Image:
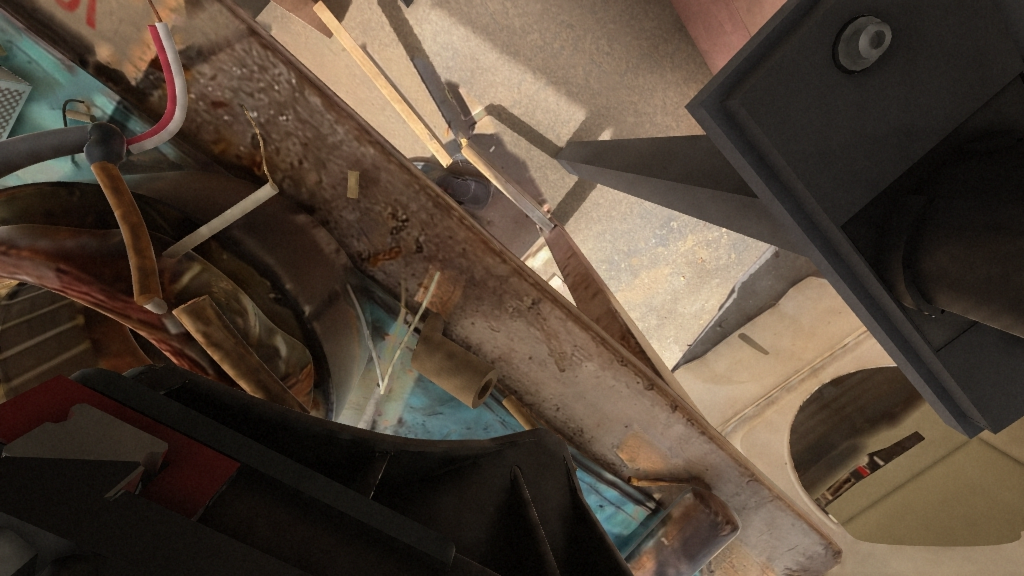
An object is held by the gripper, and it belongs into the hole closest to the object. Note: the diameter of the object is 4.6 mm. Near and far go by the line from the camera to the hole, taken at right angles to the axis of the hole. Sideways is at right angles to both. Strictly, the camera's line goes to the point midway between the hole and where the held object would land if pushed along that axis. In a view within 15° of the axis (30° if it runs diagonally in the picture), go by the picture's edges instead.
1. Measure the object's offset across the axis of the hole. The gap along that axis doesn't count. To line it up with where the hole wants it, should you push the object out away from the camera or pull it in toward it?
Pull in
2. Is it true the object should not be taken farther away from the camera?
Yes
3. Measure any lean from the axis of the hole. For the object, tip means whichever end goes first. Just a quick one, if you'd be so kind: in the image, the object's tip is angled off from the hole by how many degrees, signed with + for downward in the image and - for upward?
-15°
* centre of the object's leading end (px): (506, 399)
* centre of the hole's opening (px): (485, 389)
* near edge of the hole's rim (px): (482, 386)
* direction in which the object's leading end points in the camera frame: [-0.66, -0.61, 0.43]
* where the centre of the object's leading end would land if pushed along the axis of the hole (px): (492, 389)
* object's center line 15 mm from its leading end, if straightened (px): (539, 420)
